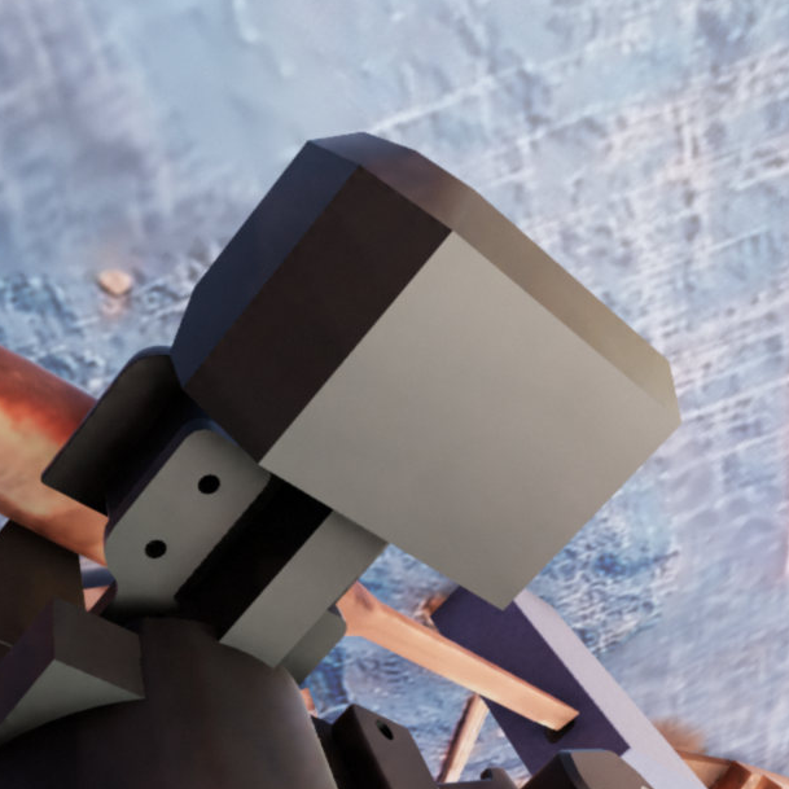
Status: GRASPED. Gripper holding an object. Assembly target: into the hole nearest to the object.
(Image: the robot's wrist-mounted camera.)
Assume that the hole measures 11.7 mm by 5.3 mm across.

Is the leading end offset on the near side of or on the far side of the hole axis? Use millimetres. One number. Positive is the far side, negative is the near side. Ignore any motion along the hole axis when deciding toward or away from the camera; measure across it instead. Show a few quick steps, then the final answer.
Leading end at (567, 721), hole at (560, 726)
Gap along the axis ≈ 6.9 mm
Pushed straight in, it lands at (578, 727)
Its miss has a component of 18.2 px to the near side
Scale that way ≈ 2.92 px/mm
Offset = 18.2 / 2.92 = 6.2 mm
Final answer: -6.2
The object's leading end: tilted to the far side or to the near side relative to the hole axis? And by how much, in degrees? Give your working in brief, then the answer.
Leading end at (567, 721)
50 mm back along its center line: (477, 672)
If it were straight, that would be at (478, 672)
The difference has a component of 1.5 px to the far side
At about 2.82 px/mm, that's 1.5 / 2.82 = 0.5 mm
Its back end leans asin(0.5 / 50) = 1° that way, so its leading end points to the near side
Final answer: Near side, 1 degree
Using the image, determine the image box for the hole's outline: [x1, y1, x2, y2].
[546, 712, 574, 742]
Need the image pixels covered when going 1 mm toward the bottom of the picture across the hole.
3.0
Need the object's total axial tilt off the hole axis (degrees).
1 degree
